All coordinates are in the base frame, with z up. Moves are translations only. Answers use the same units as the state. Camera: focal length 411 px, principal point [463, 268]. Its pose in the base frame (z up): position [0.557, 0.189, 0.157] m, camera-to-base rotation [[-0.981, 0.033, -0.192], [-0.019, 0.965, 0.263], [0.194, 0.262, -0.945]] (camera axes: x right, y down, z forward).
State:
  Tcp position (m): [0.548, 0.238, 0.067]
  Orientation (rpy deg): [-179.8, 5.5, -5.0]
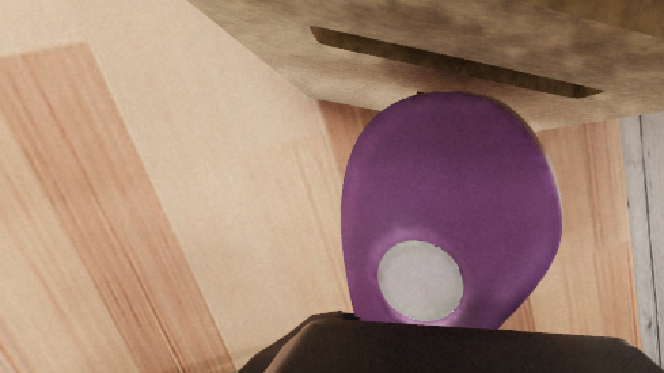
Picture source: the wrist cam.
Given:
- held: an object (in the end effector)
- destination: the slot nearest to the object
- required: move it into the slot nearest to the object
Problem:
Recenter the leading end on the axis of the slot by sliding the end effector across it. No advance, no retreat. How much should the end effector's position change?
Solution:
[0.002, 0.000, 0.007]
